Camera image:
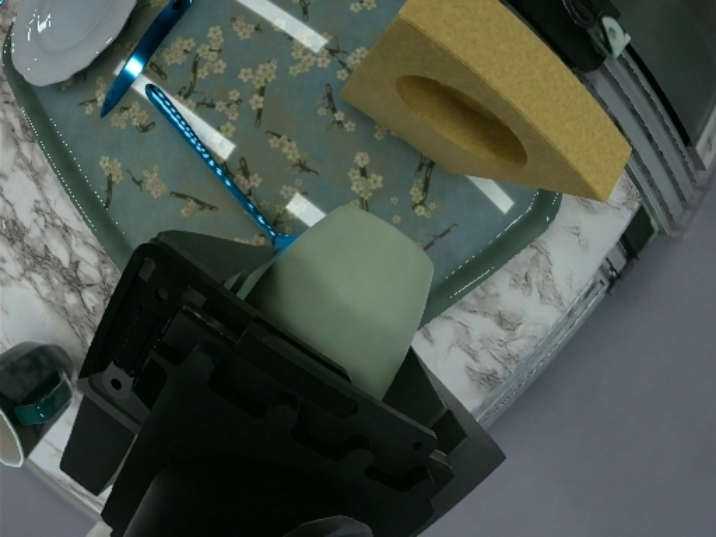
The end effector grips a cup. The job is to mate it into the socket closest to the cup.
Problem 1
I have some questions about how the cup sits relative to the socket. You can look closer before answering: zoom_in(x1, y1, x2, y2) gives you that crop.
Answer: zoom_in(160, 30, 600, 470)
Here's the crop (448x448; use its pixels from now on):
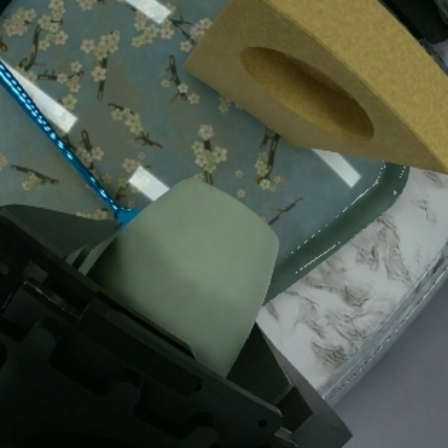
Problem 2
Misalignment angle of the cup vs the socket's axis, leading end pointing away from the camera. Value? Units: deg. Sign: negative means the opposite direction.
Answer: 18
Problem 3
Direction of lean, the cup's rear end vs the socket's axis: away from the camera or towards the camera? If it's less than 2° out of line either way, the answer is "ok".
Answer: Towards
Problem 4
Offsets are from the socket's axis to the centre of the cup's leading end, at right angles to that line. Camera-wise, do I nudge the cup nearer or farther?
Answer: nearer
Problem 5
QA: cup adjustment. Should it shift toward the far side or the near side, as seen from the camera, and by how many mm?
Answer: Near side, 9.8 mm
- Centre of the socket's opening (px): (305, 96)
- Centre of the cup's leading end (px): (230, 213)
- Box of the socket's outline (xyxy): [239, 46, 373, 141]
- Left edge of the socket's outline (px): (239, 56)
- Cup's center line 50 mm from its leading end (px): (163, 313)
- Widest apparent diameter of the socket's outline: 157 px
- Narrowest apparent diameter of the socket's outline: 48 px
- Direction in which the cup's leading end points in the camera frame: [0.55, -0.82, 0.14]
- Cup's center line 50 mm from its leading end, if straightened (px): (168, 307)
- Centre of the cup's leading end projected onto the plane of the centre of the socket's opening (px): (302, 102)
